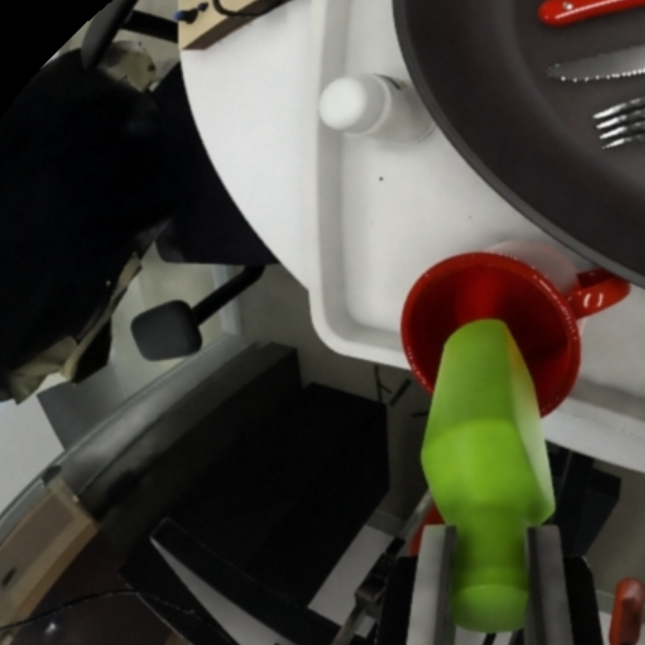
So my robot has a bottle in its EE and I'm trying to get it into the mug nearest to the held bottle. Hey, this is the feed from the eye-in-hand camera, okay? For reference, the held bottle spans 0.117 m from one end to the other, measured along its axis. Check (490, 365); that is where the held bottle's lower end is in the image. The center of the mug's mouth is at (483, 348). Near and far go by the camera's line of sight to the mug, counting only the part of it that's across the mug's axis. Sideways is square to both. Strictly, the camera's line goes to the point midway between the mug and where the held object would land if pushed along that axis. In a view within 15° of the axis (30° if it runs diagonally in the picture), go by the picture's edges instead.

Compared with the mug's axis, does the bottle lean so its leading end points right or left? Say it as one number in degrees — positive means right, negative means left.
-15

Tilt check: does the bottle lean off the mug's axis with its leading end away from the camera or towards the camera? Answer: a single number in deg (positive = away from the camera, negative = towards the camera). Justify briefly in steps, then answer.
Leading end at (490, 365)
50 mm back along its center line: (491, 430)
If it were straight, that would be at (444, 429)
The difference has a component of 22.5 px towards the camera
At about 2.24 px/mm, that's 22.5 / 2.24 = 10.0 mm
Its rear end leans asin(10.0 / 50) = 12° that way, so its leading end points away from the camera
Final answer: 12

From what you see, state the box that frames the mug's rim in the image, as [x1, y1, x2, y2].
[406, 264, 569, 421]

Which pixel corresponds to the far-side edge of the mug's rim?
(443, 401)

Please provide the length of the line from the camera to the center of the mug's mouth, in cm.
19.2 cm

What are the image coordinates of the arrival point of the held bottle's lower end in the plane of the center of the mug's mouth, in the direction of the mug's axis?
(500, 351)
